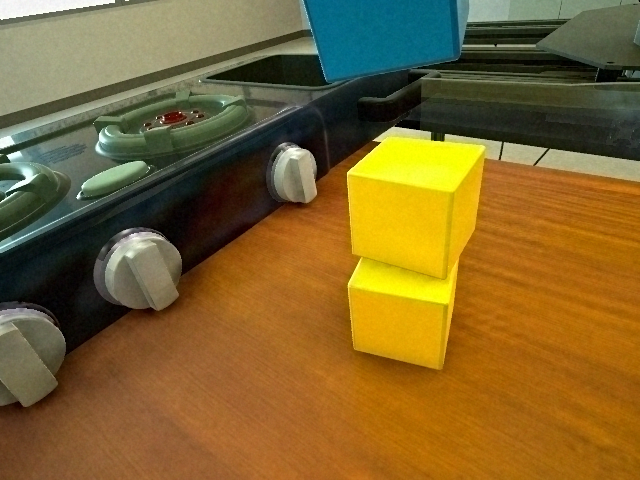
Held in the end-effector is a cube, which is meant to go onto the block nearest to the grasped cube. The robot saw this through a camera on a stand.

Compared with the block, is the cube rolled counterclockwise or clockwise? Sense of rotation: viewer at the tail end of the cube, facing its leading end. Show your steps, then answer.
Across its leading end, its midline runs from x=342, y=59 to x=465, y=33
Matched to the block, that would run from x=346, y=54 to x=463, y=39
So it's rolled about 12° counterclockwise
Final answer: counterclockwise
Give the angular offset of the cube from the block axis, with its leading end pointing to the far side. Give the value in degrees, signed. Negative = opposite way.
9
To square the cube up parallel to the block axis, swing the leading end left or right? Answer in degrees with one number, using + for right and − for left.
-9
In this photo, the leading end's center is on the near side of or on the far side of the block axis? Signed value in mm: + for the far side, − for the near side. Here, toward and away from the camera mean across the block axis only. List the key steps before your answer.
Leading end at x=399, y=47, block at x=416, y=158
Gap along the axis ≈ 29.2 mm
Pushed straight on, it lands at x=399, y=161
Its miss has a component of 2.8 px to the near side
Scale that way ≈ 1.48 px/mm
Offset = 2.8 / 1.48 = 1.9 mm
Final answer: -1.9
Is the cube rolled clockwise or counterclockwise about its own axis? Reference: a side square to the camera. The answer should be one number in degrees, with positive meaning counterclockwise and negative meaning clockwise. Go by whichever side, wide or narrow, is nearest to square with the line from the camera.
-14
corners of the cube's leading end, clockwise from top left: x=356, y=38, x=469, y=12, x=460, y=60, x=325, y=85
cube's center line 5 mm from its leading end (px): x=395, y=25
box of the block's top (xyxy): [343, 135, 487, 190]
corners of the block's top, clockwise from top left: x=343, y=173, x=387, y=135, x=487, y=144, x=456, y=190
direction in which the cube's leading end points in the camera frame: [0.30, 0.70, 0.65]
